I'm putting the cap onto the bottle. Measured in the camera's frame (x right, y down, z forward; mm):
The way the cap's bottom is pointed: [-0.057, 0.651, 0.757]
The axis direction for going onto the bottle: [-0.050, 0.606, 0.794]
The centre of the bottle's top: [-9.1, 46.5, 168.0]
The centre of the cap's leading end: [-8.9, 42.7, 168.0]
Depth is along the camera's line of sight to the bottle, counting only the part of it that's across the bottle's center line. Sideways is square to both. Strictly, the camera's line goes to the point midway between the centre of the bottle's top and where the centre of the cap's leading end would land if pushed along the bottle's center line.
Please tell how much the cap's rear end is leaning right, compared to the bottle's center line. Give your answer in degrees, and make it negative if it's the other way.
0
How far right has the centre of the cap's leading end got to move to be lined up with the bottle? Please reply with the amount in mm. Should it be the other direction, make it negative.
-0.1
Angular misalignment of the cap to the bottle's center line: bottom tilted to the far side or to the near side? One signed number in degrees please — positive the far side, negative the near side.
-3
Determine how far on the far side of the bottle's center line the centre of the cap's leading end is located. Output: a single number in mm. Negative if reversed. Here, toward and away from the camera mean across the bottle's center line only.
3.0
